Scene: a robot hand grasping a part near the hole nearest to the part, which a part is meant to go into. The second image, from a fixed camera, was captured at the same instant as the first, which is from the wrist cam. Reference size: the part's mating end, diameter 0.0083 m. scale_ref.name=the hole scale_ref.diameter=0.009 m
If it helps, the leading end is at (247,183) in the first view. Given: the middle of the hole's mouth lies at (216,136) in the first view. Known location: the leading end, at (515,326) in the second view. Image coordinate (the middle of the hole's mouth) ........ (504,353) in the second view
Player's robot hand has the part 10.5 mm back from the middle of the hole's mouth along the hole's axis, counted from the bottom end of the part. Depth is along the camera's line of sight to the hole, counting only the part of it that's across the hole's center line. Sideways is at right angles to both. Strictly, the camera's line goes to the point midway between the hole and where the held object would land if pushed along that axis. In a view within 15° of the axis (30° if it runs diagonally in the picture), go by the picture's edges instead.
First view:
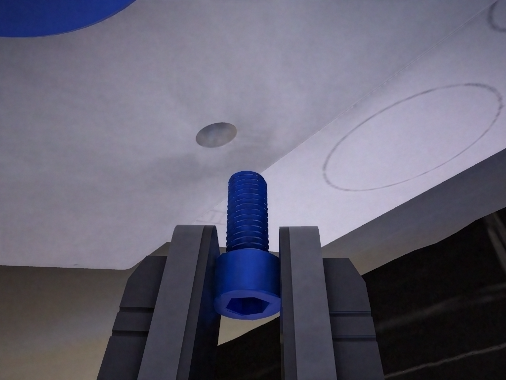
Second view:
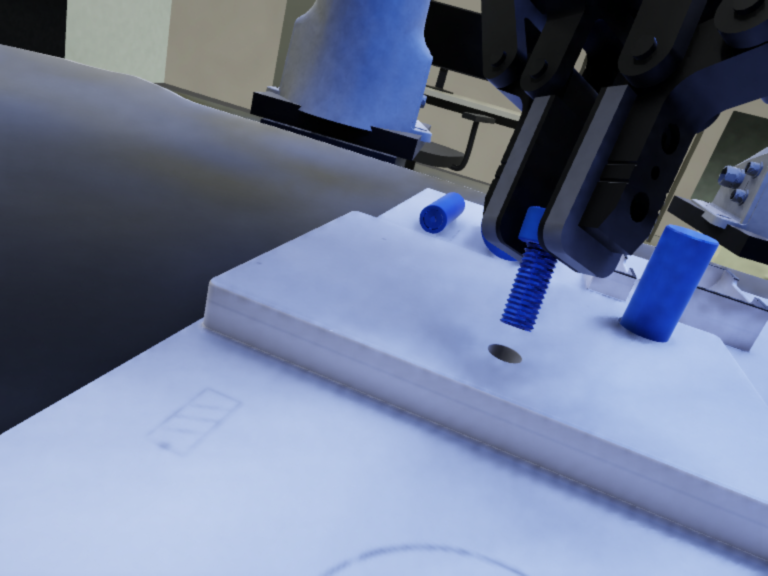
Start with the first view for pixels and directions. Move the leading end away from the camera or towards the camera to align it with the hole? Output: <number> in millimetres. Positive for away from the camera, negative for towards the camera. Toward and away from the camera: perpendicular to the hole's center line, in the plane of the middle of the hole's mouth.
-4.9
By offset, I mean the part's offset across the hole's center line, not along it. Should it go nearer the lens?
Yes
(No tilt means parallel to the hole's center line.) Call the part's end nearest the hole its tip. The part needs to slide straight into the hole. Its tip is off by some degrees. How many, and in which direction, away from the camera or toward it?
13.7 degrees, away from the camera.
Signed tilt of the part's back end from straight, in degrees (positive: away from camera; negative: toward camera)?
-13.7°
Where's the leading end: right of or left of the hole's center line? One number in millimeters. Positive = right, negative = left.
3.7
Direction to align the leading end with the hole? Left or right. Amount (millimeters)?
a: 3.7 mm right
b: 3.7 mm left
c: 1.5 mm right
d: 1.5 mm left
b
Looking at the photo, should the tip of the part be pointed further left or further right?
It should be pointed further left.
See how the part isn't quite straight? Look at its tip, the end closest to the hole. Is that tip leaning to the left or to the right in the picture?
Right
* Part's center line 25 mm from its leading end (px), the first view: (248,288)
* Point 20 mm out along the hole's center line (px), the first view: (238,218)
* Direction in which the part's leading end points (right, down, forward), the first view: [-0.01, -0.78, 0.63]
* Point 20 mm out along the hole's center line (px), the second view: (532,284)
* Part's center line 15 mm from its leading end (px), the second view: (536,267)
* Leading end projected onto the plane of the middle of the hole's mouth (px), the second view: (501,362)
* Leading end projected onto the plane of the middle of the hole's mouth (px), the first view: (236,143)
